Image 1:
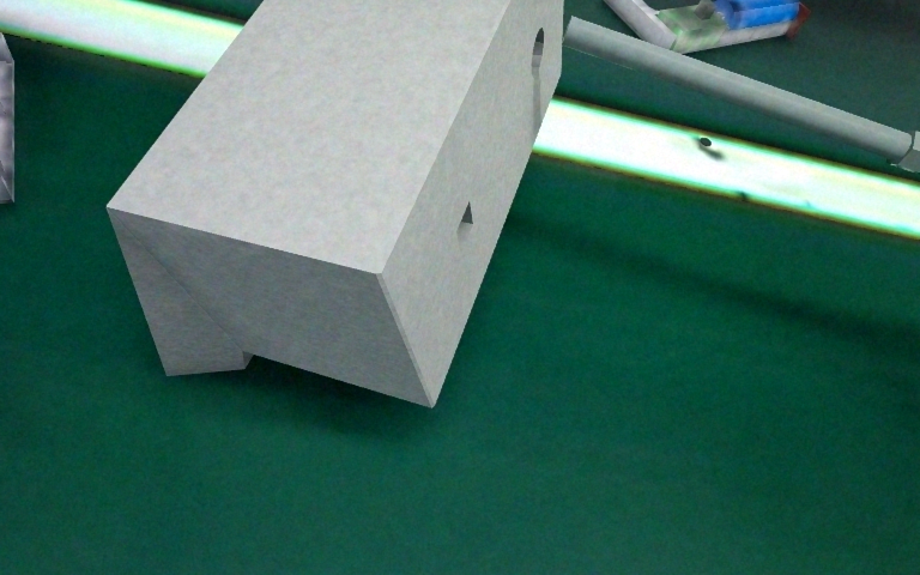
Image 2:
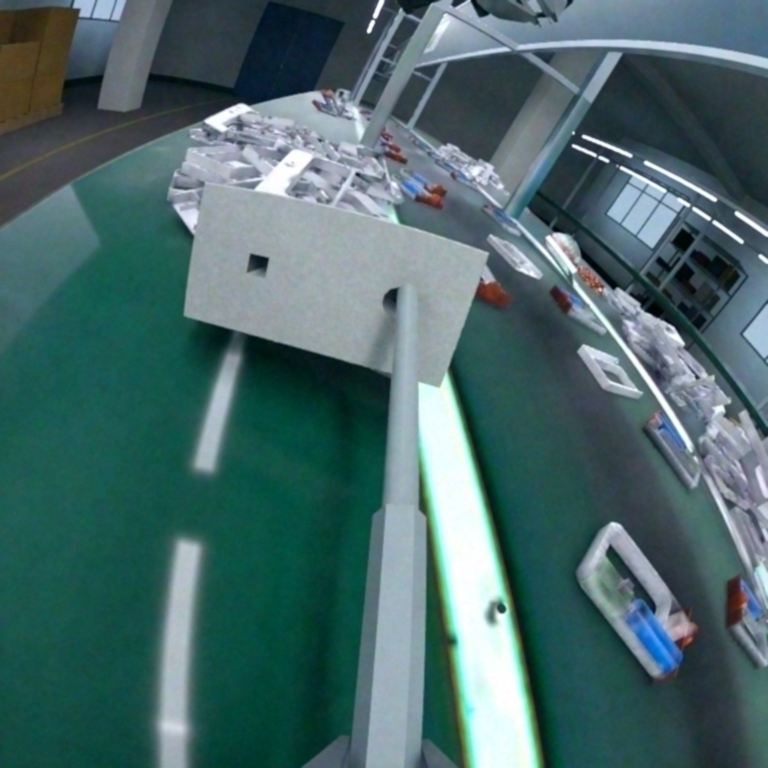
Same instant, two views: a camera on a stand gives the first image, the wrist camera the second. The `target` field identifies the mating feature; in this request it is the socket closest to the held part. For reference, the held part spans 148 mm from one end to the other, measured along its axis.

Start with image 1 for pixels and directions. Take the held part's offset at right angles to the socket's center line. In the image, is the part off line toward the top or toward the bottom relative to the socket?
Toward the top

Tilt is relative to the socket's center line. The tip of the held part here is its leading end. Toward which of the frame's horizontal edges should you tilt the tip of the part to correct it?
Toward the bottom edge

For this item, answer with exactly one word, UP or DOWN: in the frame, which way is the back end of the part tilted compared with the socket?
DOWN

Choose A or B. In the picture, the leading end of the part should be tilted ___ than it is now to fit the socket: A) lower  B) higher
A

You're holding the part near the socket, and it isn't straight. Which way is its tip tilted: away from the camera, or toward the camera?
toward

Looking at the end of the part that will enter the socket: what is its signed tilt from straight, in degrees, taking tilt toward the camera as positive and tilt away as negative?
13.4°

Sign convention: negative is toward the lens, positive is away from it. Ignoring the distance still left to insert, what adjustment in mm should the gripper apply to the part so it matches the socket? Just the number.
2.6

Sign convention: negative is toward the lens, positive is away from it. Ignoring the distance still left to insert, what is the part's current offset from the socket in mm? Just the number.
-2.6

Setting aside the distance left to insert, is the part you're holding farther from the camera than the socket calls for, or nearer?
Nearer
